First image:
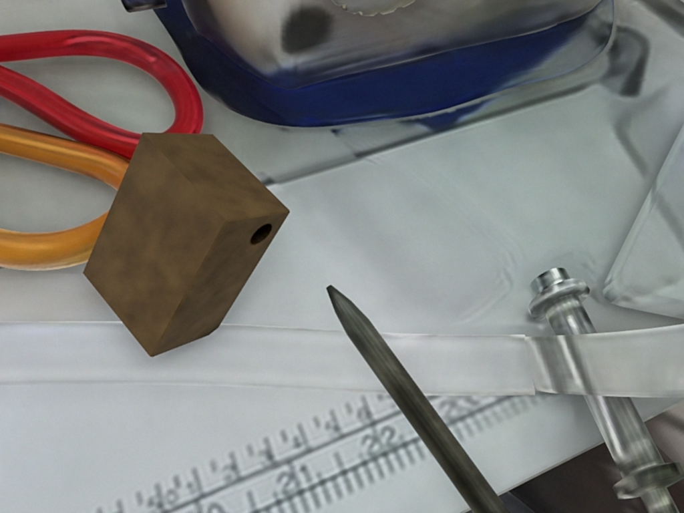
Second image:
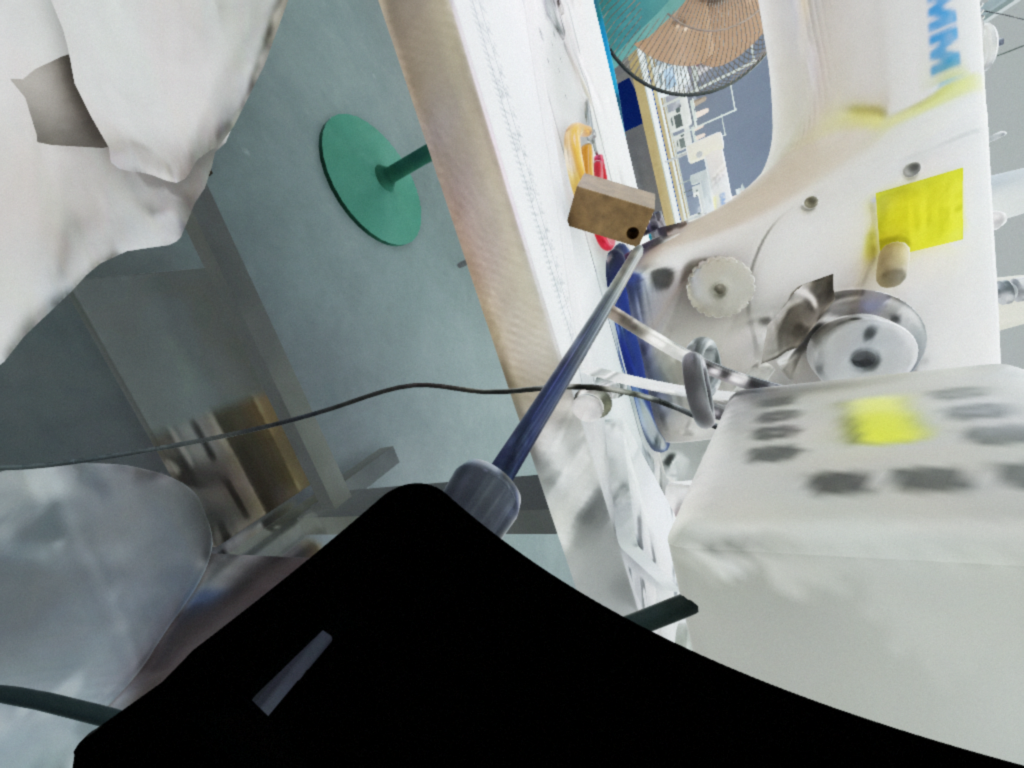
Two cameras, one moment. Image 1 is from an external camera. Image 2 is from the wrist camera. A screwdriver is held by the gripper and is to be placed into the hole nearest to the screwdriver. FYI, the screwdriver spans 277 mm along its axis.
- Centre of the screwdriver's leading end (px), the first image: (328, 286)
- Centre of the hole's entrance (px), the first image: (261, 234)
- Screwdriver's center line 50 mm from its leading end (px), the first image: (456, 469)
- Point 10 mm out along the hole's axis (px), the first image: (286, 259)
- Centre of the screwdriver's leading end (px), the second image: (640, 246)
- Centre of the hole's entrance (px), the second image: (632, 233)
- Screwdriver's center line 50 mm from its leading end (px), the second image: (621, 275)
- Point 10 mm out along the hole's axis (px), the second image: (631, 239)
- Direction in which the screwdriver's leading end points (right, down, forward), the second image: [0.42, -0.54, 0.73]
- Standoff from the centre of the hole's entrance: 24.1 mm
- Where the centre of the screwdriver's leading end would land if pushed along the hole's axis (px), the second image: (642, 231)
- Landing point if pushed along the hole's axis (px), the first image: (263, 220)
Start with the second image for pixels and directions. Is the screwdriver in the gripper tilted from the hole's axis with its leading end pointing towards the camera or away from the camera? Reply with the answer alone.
Away
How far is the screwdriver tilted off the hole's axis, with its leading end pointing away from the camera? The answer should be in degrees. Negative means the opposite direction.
4
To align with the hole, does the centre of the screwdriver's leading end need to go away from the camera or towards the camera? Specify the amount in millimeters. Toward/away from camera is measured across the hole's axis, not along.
Away, 1.1 mm
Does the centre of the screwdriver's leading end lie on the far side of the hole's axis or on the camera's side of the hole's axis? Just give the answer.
Camera's side
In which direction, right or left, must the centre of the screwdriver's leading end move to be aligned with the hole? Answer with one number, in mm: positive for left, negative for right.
5.6
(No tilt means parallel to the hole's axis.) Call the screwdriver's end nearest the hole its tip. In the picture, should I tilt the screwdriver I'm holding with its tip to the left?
Yes
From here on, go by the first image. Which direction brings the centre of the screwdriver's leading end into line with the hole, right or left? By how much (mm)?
Left, 2.9 mm
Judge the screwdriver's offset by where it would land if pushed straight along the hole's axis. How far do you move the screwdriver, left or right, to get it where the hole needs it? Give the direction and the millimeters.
2.9 mm left
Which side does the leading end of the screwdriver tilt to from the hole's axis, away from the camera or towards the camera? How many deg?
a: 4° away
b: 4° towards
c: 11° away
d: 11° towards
b
